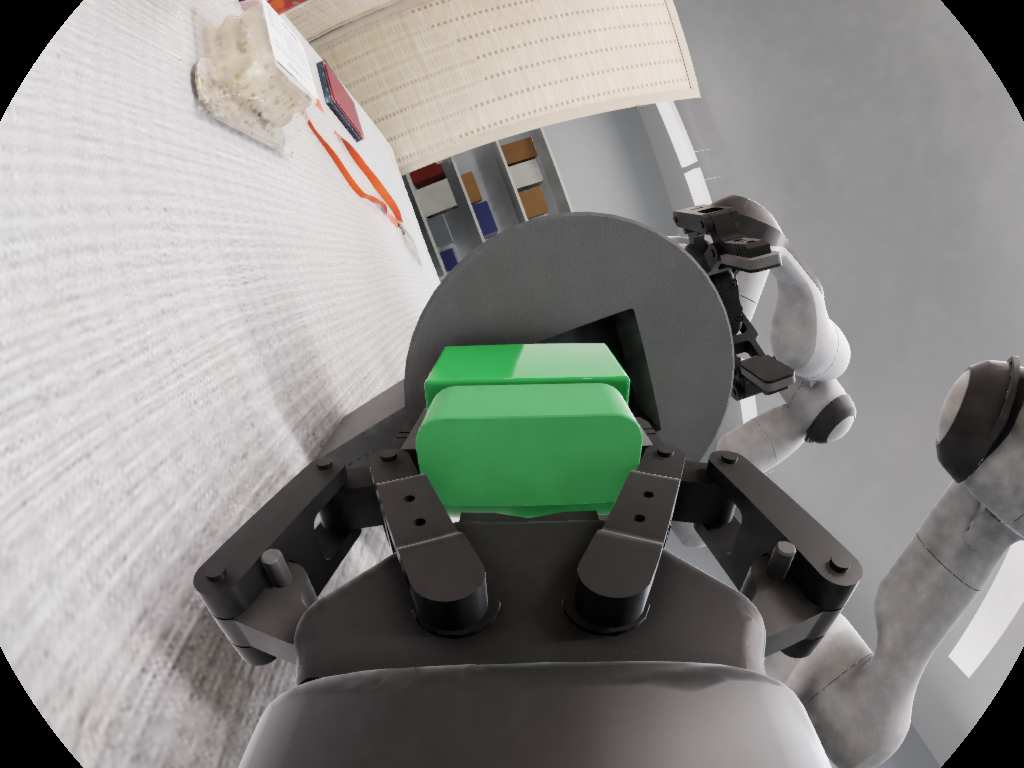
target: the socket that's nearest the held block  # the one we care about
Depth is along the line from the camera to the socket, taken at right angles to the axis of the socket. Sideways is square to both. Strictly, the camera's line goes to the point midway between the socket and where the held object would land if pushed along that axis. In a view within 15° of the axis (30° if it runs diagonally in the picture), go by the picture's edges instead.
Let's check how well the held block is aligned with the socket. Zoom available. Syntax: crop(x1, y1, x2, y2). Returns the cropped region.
crop(160, 188, 740, 768)
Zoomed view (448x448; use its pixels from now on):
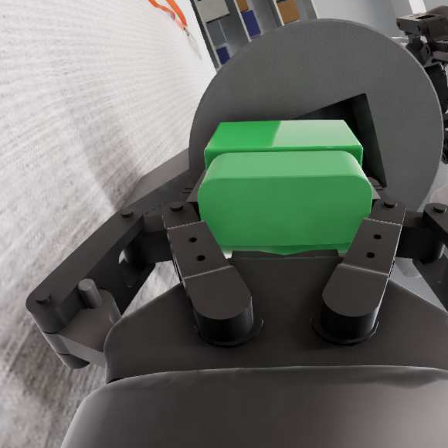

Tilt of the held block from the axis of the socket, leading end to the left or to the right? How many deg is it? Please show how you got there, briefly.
Leading end at [283, 178]
50 mm back along its center line: [285, 235]
If it were straight, that would be at [299, 230]
The difference has a component of 14.4 px to the left
At about 2.55 px/mm, that's 14.4 / 2.55 = 5.6 mm
Its back end leans asin(5.6 / 50) = 6° that way, so its leading end points to the right
Answer: right, 6°

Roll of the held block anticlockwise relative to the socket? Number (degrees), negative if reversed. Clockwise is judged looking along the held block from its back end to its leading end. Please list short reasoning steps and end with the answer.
Across its leading end, its midline runs from [224, 178] to [341, 176]
Matched to the socket, that would run from [228, 194] to [340, 159]
So it's rolled about 18° clockwise
Answer: -18

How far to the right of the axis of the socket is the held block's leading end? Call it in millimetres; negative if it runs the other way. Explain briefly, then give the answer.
Leading end at [283, 178], socket at [329, 161]
Gap along the axis ≈ 15.2 mm
Pushed straight in, it lands at [279, 167]
Its miss has a component of 46.5 px to the left
Scale that way ≈ 1.72 px/mm
Offset = 46.5 / 1.72 = 27.0 mm
Answer: -27.0
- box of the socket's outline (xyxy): [258, 92, 387, 223]
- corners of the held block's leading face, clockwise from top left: [218, 122], [345, 119], [337, 224], [229, 226]
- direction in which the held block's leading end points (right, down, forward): [0.01, -0.37, 0.93]
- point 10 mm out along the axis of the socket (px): [333, 168]
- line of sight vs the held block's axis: 27°
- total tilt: 7°
